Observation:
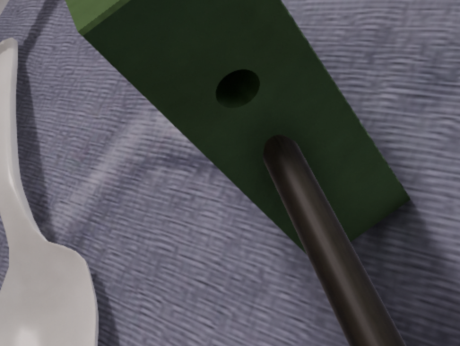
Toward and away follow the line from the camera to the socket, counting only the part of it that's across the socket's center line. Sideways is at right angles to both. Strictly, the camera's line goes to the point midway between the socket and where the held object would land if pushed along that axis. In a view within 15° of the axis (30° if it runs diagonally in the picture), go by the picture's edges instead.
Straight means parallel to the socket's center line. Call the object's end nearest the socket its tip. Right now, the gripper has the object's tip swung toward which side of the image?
Right
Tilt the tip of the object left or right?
Left
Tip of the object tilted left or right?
Right
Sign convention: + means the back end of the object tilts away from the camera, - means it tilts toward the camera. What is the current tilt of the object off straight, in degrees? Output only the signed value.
-1.6
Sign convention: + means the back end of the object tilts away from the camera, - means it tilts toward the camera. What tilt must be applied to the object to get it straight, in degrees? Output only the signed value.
+1.6
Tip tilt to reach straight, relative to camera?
1.6° toward the camera.
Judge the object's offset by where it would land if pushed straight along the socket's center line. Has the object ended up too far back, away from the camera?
Yes
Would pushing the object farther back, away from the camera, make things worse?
Yes
